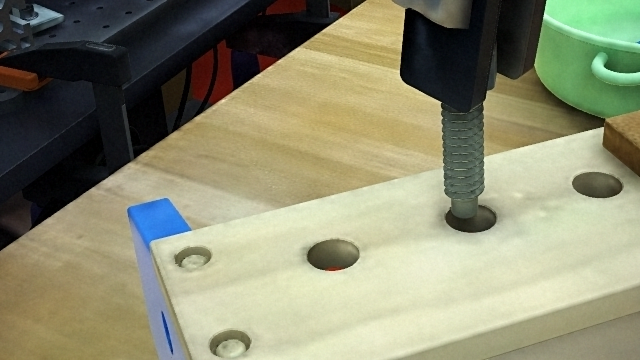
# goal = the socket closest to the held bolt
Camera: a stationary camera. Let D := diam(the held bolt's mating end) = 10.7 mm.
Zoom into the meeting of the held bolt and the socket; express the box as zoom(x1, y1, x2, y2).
zoom(380, 100, 540, 260)
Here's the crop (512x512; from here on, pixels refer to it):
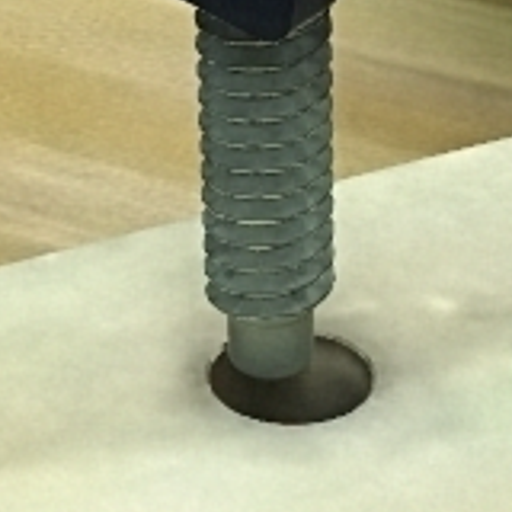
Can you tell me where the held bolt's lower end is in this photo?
(271, 357)
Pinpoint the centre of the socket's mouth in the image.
(290, 374)
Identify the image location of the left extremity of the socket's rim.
(208, 372)
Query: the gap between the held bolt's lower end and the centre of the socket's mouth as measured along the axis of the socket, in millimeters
1.1
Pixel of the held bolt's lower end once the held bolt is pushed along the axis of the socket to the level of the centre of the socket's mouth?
(271, 368)
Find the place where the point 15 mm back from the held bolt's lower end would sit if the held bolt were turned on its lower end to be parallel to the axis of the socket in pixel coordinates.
(274, 211)
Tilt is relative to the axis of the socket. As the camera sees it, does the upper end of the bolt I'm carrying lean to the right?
No
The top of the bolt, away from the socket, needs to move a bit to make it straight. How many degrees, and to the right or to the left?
2° to the right
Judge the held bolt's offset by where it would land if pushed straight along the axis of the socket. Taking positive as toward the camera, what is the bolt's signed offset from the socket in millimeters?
-1.0 mm
